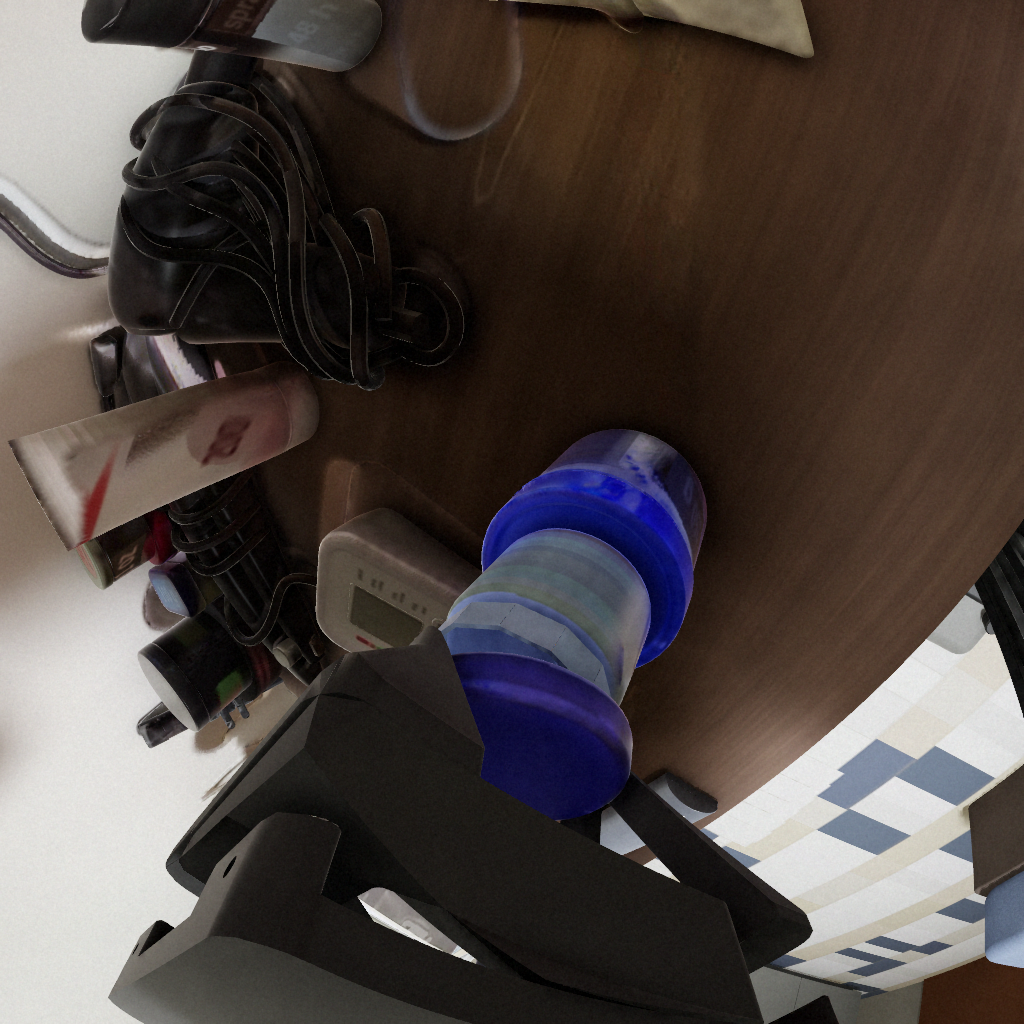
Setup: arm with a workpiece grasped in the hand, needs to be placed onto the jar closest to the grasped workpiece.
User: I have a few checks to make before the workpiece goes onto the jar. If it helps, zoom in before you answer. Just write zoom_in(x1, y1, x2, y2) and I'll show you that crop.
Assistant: zoom_in(270, 470, 740, 940)
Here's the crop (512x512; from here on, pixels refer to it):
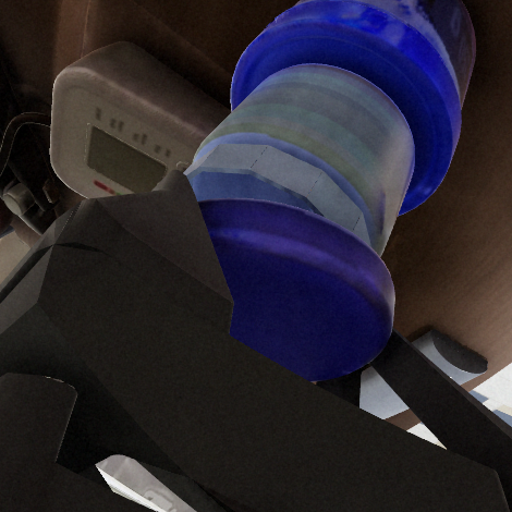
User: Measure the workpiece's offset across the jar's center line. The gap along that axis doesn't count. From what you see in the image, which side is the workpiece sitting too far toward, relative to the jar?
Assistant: The right
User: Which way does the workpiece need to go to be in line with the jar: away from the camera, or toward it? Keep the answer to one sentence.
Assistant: It needs to go away from the camera.
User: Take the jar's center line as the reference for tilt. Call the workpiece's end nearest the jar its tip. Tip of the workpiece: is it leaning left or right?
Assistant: Left.
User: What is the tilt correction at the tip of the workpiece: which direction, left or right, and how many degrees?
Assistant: Right, 14°
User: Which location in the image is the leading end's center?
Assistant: (268, 280)
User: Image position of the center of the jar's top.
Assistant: (256, 251)
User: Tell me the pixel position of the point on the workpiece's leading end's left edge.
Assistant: (153, 233)
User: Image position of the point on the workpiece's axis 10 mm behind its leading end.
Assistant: (259, 314)
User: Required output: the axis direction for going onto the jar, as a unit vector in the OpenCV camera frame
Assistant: [0.44, -0.44, 0.78]
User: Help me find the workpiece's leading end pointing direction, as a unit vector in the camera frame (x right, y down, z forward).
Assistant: [0.20, -0.48, 0.85]
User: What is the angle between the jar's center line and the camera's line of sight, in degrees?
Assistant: 55°
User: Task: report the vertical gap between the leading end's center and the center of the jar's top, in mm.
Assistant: 8.4 mm
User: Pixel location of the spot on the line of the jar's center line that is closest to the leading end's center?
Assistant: (240, 274)
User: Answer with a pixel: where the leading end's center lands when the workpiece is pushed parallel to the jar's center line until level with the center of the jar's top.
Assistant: (283, 256)
